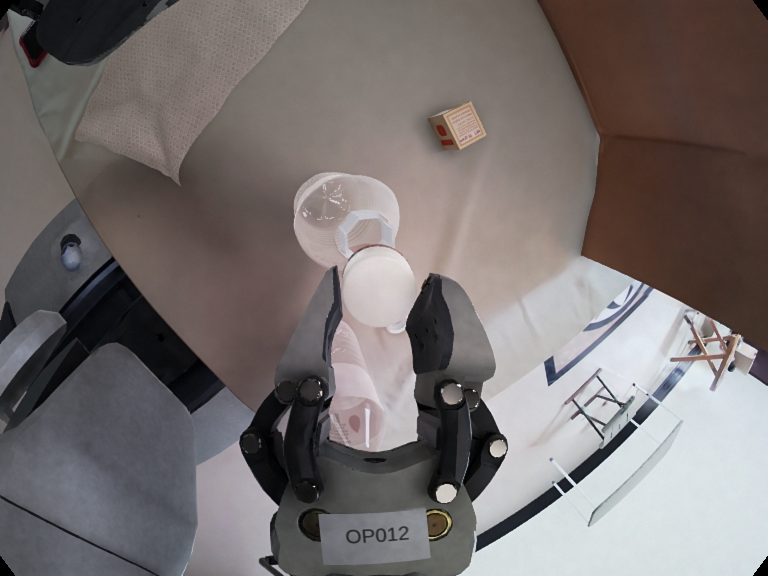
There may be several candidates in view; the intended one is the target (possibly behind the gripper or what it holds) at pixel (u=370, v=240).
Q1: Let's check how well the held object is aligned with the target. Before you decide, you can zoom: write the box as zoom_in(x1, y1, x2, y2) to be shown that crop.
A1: zoom_in(250, 190, 440, 380)
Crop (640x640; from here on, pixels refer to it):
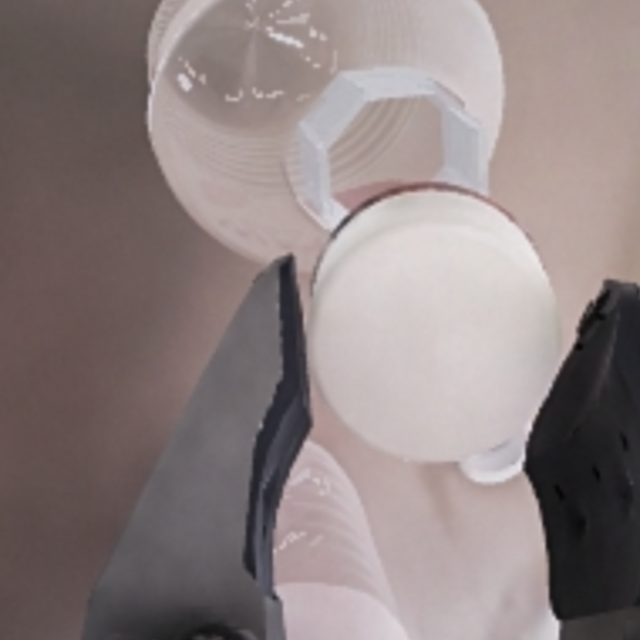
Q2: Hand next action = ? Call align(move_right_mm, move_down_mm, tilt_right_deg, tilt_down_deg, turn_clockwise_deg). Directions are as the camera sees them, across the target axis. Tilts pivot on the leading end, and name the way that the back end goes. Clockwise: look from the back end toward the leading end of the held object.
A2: align(-0.6, -15.6, 14, 6, 0)
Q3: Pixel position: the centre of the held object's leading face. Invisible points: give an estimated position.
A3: (429, 300)
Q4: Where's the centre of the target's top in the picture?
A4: (404, 171)
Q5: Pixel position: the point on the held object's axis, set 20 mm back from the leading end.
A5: (432, 342)
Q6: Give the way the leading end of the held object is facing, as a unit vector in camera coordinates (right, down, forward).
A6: [-0.04, -0.27, 0.96]
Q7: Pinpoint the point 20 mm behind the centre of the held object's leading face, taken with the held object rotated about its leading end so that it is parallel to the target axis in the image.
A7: (474, 356)
